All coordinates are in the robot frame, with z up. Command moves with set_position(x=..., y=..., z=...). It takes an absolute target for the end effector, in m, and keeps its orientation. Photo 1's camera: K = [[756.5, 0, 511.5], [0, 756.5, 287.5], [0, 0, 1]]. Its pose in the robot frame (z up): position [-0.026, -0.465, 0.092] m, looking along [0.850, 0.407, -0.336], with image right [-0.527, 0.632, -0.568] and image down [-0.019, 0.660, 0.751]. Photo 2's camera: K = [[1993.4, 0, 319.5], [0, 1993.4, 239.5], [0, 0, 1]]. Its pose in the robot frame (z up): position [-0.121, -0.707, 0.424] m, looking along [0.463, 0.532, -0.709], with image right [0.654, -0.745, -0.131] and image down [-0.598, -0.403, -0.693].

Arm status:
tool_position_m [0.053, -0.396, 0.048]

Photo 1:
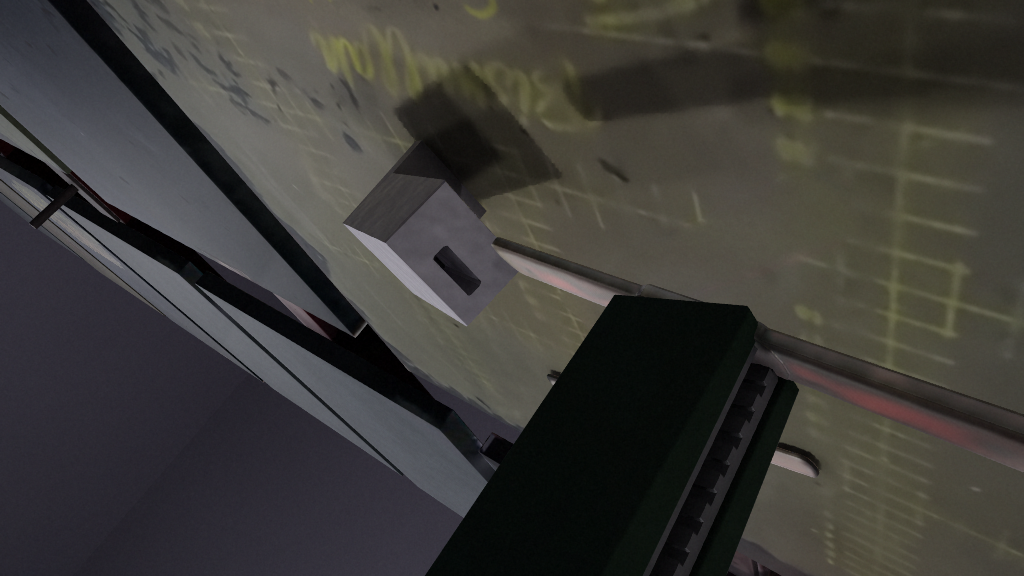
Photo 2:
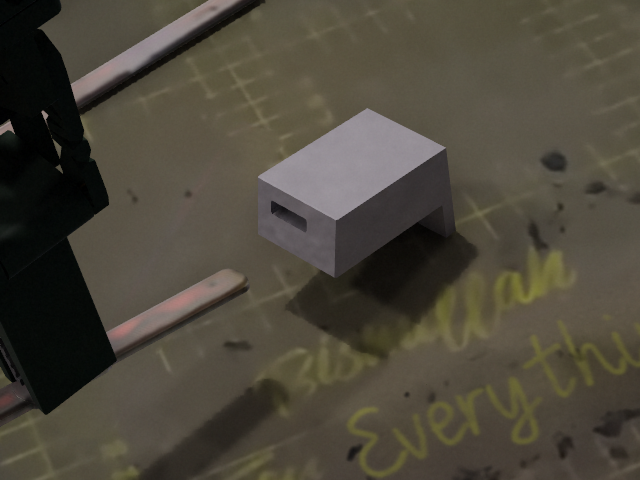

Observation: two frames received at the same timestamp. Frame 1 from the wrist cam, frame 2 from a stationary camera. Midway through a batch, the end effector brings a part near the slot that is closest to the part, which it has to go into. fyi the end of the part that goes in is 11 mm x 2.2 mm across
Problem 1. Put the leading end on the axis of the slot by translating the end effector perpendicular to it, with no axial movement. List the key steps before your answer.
Now at [0.053, -0.396, 0.048]
Move by [0.001, 0.003, 0.007]
x: 0.053 + 0.001 = 0.054
y: -0.396 + 0.003 = -0.393
z: 0.048 + 0.007 = 0.055
=> set_position(x=0.054, y=-0.393, z=0.055)
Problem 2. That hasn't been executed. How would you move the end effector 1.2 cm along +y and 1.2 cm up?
set_position(x=0.053, y=-0.384, z=0.060)
